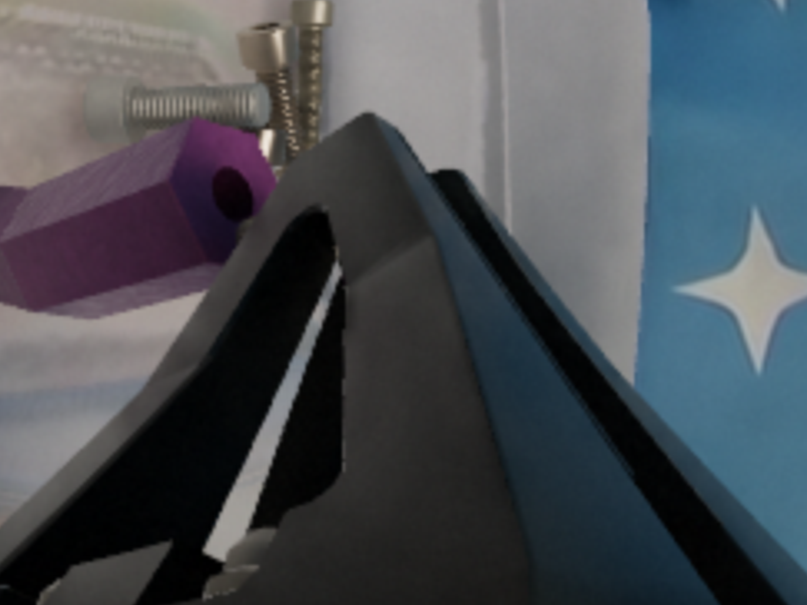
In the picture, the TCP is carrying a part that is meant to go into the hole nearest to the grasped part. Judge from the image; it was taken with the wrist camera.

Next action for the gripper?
Tilt the part's rear end 10 deg to the far side, pivoting on its leading end. Shift the part 6.8 mm toward the top of the picture and 3.0 mm to the far side. Then slide it straight in.

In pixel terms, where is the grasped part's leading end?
(250, 240)

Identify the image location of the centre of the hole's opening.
(233, 194)

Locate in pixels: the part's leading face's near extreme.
(233, 246)

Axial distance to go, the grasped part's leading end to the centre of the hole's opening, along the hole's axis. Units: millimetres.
2.6 mm

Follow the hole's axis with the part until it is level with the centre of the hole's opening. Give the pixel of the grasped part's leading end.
(236, 245)
